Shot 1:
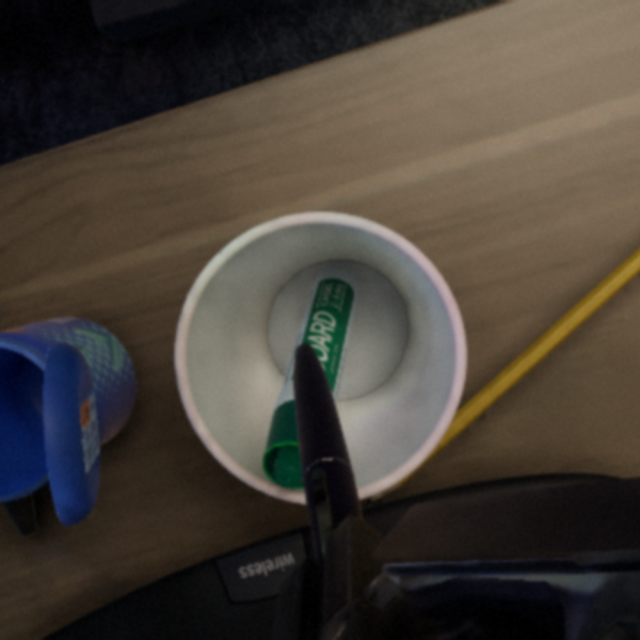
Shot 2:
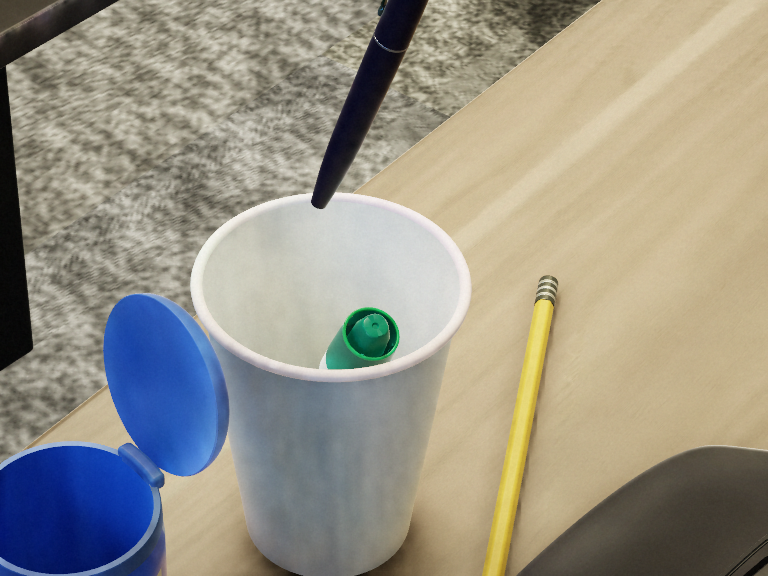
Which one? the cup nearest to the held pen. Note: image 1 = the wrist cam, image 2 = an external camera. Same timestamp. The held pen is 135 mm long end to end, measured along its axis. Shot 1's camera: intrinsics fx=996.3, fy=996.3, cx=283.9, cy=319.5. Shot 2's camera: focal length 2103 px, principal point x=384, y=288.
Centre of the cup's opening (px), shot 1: x=318, y=360
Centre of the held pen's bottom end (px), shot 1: x=304, y=352
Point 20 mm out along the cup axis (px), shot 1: x=313, y=369
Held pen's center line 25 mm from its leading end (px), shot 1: x=311, y=389
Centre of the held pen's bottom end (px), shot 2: x=318, y=202
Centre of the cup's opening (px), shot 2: x=332, y=279
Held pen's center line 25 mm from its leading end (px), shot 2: x=343, y=147
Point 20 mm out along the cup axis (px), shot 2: x=333, y=230
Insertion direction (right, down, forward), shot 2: [-0.04, 0.76, 0.65]
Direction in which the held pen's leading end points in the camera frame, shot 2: [-0.31, 0.63, 0.71]
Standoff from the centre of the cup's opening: 28 mm
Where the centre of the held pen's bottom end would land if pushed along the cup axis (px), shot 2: x=317, y=271
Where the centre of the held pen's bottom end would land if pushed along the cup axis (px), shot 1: x=312, y=341
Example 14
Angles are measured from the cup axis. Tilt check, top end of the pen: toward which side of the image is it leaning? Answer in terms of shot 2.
Right
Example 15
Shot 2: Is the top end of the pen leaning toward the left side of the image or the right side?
Right side
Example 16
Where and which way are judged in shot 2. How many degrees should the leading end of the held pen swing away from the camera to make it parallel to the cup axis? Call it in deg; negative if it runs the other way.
-8
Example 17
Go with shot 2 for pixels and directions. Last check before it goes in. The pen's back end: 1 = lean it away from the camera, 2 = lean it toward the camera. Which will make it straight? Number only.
1
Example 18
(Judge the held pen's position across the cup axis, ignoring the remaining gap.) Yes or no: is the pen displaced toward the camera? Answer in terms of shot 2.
No
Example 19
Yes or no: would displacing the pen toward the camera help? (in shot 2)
Yes
